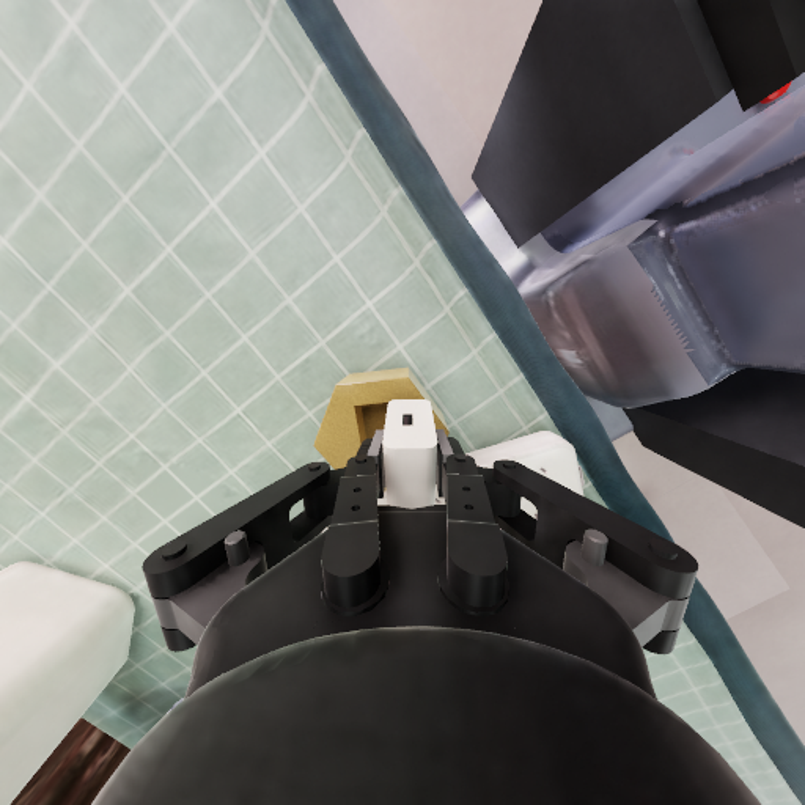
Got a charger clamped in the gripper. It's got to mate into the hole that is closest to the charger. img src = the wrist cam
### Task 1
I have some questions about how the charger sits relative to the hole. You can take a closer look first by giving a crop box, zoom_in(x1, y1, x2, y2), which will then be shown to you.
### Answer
zoom_in(340, 300, 550, 510)
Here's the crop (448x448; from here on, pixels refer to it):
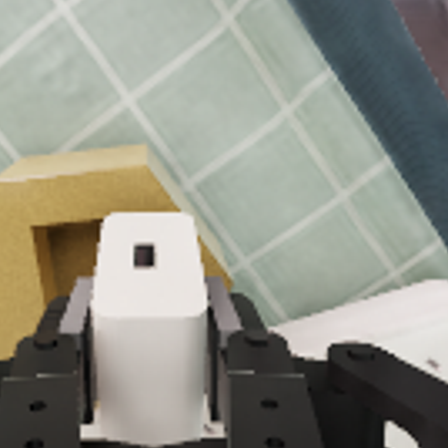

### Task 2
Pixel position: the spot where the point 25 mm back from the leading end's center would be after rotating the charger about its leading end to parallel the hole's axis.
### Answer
[149, 319]

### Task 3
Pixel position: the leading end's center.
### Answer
[149, 284]

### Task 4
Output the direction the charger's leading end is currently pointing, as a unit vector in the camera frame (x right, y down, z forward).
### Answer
[0.02, -0.45, 0.89]

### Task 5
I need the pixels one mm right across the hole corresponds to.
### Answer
3.1

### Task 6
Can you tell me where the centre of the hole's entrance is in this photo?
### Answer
[86, 298]

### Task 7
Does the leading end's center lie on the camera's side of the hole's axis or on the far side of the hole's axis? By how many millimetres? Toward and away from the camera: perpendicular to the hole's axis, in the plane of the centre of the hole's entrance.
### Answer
10.5 mm to the camera's side

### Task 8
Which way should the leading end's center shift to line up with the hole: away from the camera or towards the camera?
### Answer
Away

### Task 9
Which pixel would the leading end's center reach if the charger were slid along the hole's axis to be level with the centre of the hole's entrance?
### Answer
[149, 276]

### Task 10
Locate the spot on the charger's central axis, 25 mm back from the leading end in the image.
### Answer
[149, 335]

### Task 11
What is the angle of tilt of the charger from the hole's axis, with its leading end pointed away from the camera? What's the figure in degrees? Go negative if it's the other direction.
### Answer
-11

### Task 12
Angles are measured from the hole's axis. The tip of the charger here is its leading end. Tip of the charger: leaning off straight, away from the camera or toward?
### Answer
Toward

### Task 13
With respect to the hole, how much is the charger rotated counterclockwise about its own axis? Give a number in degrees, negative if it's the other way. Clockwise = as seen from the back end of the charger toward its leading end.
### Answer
-5

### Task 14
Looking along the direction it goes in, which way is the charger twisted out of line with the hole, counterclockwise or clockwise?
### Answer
It's twisted 5° clockwise out of line.

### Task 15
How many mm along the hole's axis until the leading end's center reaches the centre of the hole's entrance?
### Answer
Unclear from this far: about 0 to 16 mm. A closer look would help.
